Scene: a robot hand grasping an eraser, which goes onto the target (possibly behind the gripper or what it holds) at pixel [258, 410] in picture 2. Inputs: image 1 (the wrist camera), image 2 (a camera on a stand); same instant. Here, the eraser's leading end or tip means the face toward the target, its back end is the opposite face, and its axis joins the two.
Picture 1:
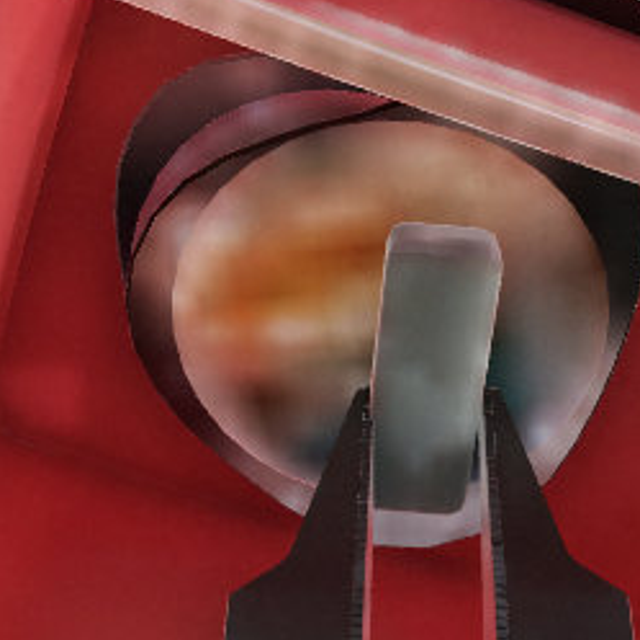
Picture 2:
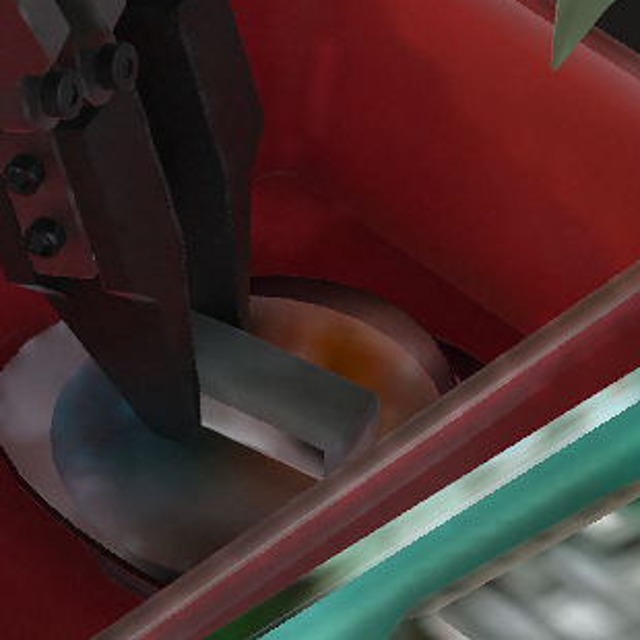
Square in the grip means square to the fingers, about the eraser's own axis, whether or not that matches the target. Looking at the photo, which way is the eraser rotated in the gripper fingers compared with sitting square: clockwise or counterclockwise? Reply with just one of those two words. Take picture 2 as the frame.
clockwise

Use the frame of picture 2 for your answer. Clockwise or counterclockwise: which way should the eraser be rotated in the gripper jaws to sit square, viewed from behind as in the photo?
Counterclockwise

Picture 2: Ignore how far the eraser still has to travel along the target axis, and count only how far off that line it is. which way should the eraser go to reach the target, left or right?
right

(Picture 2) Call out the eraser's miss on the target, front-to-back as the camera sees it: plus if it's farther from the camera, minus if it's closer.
-6 mm

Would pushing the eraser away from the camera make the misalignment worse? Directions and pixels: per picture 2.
No

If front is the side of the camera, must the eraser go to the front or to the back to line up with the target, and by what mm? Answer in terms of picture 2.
To the back, 6 mm.
